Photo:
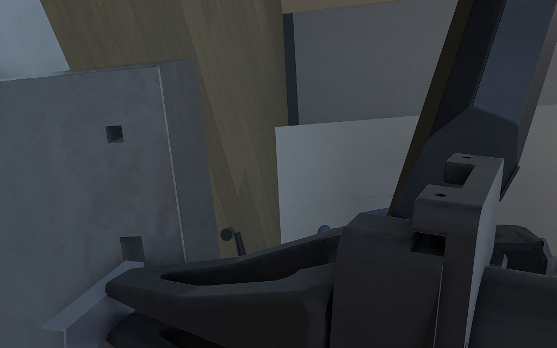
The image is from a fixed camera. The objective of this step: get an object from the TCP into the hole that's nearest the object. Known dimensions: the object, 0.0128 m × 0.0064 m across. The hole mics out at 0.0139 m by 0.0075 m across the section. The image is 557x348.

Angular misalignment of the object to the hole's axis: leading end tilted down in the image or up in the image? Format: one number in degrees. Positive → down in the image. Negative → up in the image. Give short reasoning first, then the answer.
Leading end at (135, 280)
30 mm back along its center line: (92, 318)
If it were straight, that would be at (94, 318)
The difference has a component of 0.1 px down in the image
At about 3.36 px/mm, that's 0.1 / 3.36 = 0.0 mm
Its rear end leans asin(0.0 / 30) = 0° that way
Answer: 0
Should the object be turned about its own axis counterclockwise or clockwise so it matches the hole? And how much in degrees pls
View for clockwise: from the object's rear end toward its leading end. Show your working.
Across its leading end, its midline runs from (134, 261) to (135, 299)
Matched to the hole, that would run from (132, 261) to (137, 299)
So it's rolled about 8° clockwise
Answer: counterclockwise, 8°
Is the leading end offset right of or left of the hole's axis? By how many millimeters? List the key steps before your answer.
Leading end at (135, 280), hole at (133, 257)
Gap along the axis ≈ 4.3 mm
Pushed straight in, it lands at (140, 275)
Its miss has a component of 5.6 px right
Scale that way ≈ 2.95 px/mm
Offset = 5.6 / 2.95 = 1.9 mm
Answer: right, 1.9 mm
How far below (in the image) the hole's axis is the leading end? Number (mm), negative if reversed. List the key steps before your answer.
Leading end at (135, 280), hole at (133, 257)
Gap along the axis ≈ 4.3 mm
Pushed straight in, it lands at (140, 275)
Its miss has a component of 18.2 px down in the image
Scale that way ≈ 2.95 px/mm
Offset = 18.2 / 2.95 = 6.2 mm
Answer: 6.2
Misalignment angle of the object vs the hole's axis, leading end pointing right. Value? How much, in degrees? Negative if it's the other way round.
1
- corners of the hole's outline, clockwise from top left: (119, 237), (141, 236), (147, 277), (125, 278)
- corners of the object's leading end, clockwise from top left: (125, 260), (144, 262), (144, 300), (125, 298)
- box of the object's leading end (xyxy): [125, 260, 144, 300]
